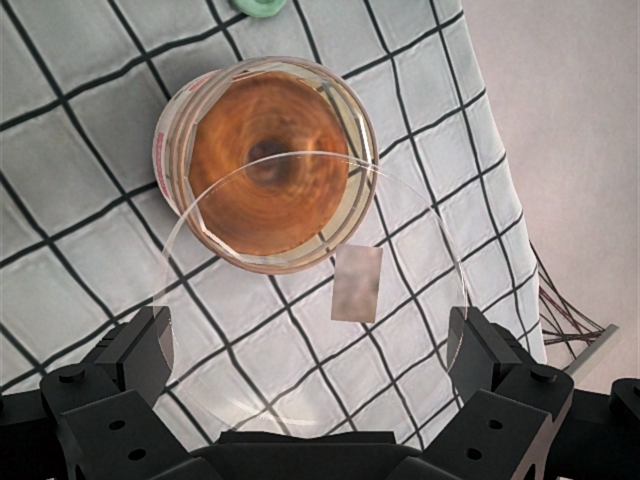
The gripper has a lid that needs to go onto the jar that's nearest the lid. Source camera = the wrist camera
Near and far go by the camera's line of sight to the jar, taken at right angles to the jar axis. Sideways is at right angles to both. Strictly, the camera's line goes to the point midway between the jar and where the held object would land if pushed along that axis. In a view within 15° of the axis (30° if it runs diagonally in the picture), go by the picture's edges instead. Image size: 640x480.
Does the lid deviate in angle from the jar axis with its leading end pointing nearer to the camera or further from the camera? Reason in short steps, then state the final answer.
Leading end at (311, 298)
10 mm back along its center line: (310, 311)
If it were straight, that would be at (327, 310)
The difference has a component of 12.1 px nearer to the camera
At about 3.0 px/mm, that's 12.1 / 3.0 = 4.0 mm
Its rear end leans asin(4.0 / 10) = 24° that way, so its leading end points further from the camera
So: further
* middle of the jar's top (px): (288, 171)
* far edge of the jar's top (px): (366, 217)
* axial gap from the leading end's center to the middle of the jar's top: 51.9 mm
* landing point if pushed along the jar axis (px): (251, 252)
